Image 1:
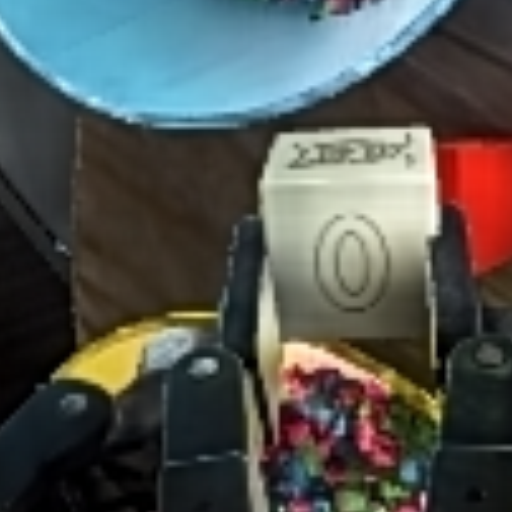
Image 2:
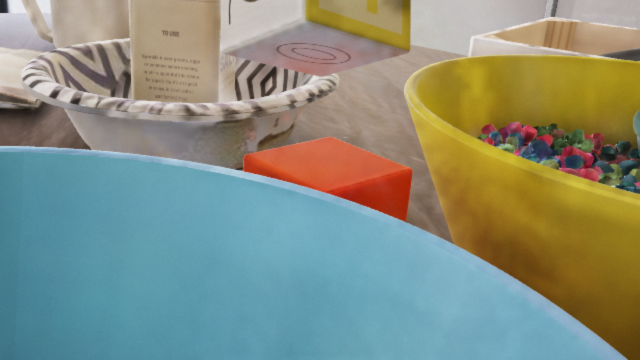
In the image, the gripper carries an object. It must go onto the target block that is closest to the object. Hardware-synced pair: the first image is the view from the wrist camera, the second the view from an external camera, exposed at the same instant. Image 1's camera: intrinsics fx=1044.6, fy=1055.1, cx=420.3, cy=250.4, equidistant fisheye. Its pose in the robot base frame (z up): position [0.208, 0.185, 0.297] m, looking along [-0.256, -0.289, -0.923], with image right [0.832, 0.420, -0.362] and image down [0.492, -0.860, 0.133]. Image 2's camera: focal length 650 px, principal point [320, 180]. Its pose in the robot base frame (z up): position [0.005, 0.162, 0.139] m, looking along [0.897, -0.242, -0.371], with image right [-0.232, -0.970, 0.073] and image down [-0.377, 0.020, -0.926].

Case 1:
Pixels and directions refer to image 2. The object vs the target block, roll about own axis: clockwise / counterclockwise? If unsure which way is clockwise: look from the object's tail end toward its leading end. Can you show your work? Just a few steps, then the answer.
Across its leading end, its midline runs from [257, 39] to [363, 67]
Matched to the target block, that would run from [259, 38] to [361, 67]
So it's rolled about 3° clockwise
=> clockwise
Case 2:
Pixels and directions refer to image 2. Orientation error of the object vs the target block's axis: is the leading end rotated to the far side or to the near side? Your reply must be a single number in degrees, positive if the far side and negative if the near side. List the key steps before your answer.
If it were straight, the object would be seen about 79° from end-on
It's seen about 106° from end-on
Its tail end leans 106 - 79 = 27° to the far side, so its leading end points to the near side
=> -27
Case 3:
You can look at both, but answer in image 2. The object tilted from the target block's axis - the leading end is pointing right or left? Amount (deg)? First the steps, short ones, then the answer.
Leading end at [314, 54]
10 mm back along its center line: [315, 8]
If it were straight, that would be at [317, 6]
The difference has a component of 2.7 px left
At about 4.69 px/mm, that's 2.7 / 4.69 = 0.6 mm
Its tail end leans asin(0.6 / 10) = 3° that way, so its leading end points right
=> right, 3 degrees
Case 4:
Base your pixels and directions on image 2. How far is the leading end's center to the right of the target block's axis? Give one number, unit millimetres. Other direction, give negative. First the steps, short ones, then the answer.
Leading end at [314, 54], target block at [328, 160]
Gap along the axis ≈ 25.1 mm
Pushed straight on, it lands at [306, 163]
Its miss has a component of 21.3 px left
Scale that way ≈ 4.32 px/mm
Offset = 21.3 / 4.32 = 4.9 mm
=> -4.9
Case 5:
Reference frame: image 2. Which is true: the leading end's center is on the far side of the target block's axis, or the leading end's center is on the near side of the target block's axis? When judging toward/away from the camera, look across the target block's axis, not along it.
near side
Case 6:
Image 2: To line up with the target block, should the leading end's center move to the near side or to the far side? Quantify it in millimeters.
far side, 2.6 mm
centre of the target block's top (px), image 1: [399, 216]
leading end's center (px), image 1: [356, 201]
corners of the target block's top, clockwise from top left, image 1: [337, 151], [459, 148], [463, 283], [342, 280]
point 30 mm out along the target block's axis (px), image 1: [340, 232]
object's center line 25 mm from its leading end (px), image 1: [353, 252]
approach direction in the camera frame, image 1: [0.36, -0.13, 0.92]
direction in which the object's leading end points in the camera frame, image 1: [-0.03, -0.39, 0.92]
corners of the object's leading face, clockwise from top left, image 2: [217, 54], [304, 21], [412, 53], [321, 78]
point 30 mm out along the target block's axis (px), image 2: [339, 30]
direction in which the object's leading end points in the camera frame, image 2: [-0.02, 1.00, -0.09]
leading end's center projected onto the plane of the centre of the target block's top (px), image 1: [404, 191]
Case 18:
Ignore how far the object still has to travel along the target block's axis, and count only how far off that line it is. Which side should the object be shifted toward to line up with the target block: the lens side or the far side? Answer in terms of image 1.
the far side
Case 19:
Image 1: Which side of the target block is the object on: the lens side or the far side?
the lens side
